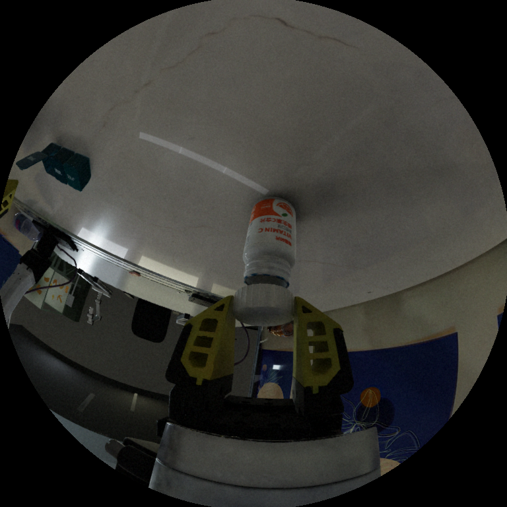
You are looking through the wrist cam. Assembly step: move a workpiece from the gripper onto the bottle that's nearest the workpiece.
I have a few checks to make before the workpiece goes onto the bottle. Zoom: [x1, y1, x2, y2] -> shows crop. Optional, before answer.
[200, 250, 300, 350]
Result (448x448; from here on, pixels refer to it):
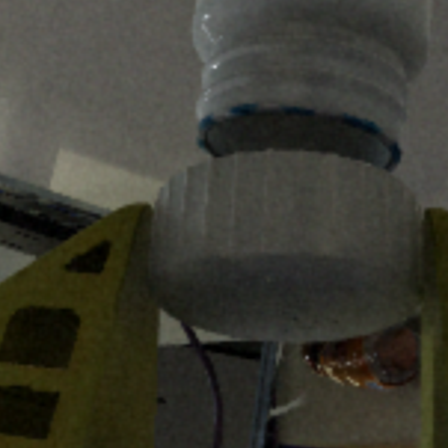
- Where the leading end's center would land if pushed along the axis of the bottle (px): [297, 140]
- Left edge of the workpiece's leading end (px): [155, 207]
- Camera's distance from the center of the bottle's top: 13.7 cm
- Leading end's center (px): [287, 215]

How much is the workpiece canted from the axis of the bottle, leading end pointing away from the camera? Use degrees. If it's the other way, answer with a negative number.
9
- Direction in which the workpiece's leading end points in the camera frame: [0.06, -0.76, 0.64]
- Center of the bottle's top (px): [297, 153]

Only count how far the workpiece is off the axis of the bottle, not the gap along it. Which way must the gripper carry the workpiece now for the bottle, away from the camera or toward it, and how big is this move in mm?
Away from the camera, 6 mm.

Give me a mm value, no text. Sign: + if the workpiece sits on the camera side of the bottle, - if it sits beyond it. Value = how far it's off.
6
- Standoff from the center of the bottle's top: 13 mm
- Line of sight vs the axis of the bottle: 69°

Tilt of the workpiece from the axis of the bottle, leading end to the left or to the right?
Left

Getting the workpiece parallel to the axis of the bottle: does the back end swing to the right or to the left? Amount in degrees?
Left, 5°
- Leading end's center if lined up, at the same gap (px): [289, 225]
